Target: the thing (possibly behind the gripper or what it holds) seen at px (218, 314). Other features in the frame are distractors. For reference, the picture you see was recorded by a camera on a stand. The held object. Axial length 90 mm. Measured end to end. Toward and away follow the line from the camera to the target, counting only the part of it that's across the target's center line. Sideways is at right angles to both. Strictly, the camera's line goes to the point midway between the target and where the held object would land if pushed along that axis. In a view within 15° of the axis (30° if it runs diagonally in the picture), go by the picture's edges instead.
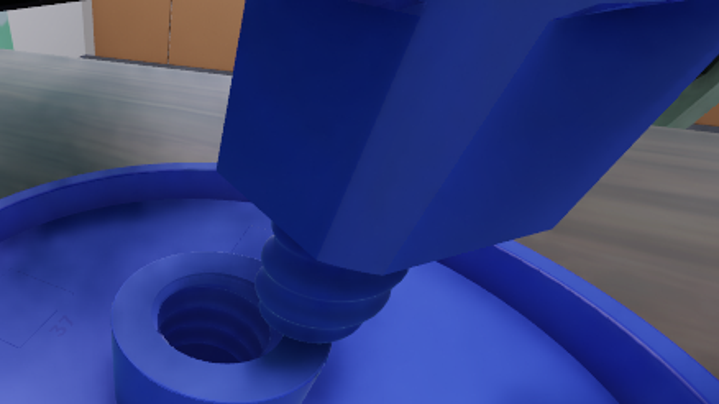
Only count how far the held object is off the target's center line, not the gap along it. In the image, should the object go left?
Yes
